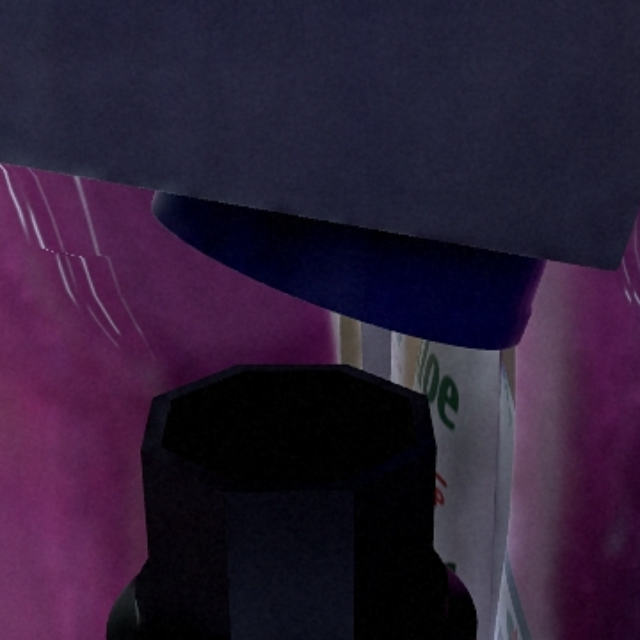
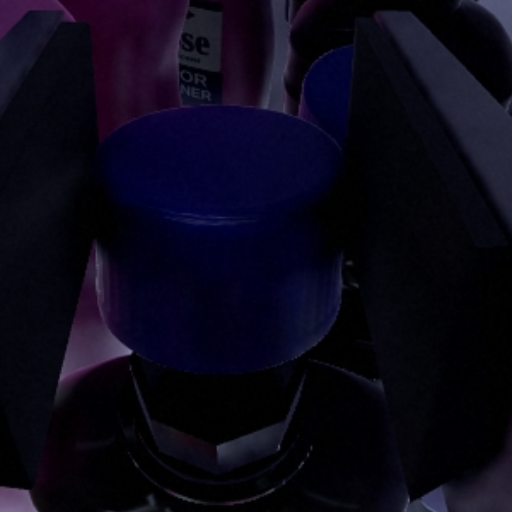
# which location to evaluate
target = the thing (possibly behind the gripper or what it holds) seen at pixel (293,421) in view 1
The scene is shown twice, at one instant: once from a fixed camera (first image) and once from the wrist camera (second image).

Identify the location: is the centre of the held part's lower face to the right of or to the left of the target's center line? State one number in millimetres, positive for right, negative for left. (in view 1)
3.6
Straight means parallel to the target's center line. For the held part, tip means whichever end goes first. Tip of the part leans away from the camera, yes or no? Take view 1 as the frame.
No
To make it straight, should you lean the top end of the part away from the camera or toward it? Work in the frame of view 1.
toward
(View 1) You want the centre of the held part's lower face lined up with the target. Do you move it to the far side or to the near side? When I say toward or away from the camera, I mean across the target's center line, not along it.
Near side
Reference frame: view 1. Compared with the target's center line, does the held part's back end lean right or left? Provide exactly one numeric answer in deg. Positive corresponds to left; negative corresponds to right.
-19
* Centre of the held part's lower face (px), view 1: (340, 272)
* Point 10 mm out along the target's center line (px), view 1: (291, 298)
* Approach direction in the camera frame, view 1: [-0.05, 0.89, 0.46]
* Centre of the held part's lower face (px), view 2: (219, 291)
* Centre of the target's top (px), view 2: (218, 361)
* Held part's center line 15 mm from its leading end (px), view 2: (219, 182)
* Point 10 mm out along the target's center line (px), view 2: (218, 326)
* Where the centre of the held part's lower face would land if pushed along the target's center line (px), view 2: (219, 335)
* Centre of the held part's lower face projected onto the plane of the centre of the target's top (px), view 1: (340, 412)
